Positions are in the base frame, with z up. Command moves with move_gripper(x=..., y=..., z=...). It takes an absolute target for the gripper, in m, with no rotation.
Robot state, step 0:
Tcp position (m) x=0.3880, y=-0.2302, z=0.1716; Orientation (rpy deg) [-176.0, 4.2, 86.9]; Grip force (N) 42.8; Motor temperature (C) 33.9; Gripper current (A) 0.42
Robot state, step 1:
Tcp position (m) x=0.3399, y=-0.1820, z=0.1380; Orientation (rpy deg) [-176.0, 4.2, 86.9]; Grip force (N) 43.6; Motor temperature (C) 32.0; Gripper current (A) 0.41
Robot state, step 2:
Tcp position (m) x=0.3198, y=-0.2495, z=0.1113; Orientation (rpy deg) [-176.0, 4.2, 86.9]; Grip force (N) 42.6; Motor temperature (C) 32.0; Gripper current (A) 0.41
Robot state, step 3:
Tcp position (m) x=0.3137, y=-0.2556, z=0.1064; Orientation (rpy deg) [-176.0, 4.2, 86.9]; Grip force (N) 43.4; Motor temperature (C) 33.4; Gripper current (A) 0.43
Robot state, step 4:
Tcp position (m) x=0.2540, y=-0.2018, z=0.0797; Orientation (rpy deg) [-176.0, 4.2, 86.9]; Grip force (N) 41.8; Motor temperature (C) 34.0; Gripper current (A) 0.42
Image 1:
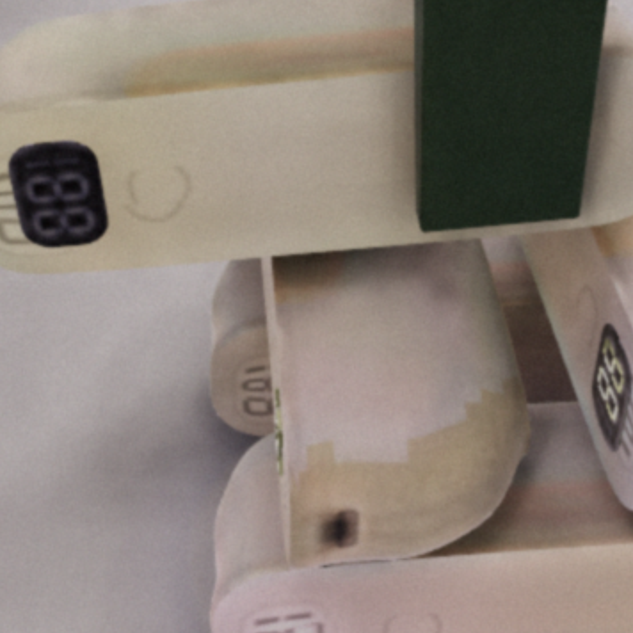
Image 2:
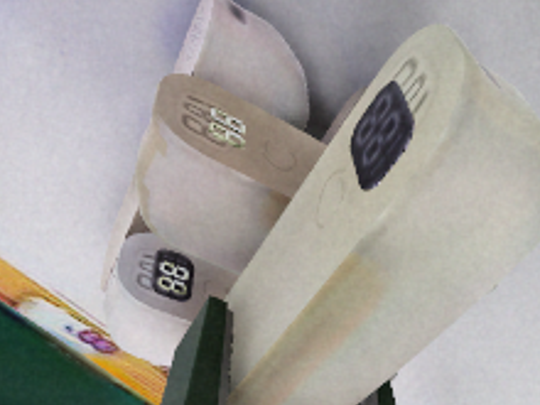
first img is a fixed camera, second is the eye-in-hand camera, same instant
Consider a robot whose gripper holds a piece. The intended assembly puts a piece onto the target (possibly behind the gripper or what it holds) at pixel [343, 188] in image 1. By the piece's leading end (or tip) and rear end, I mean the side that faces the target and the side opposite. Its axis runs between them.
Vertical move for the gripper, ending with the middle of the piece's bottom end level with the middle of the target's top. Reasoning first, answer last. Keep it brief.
Now at x=0.2540, y=-0.2018, z=0.0797
Move by x=0.0000, y=0.0000, z=-0.0073
x: 0.2540 + 0.0000 = 0.2540
y: -0.2018 + 0.0000 = -0.2018
z: 0.0797 - 0.0073 = 0.0724
Answer: move_gripper(x=0.2540, y=-0.2018, z=0.0724)

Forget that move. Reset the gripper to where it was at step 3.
move_gripper(x=0.3137, y=-0.2556, z=0.1064)
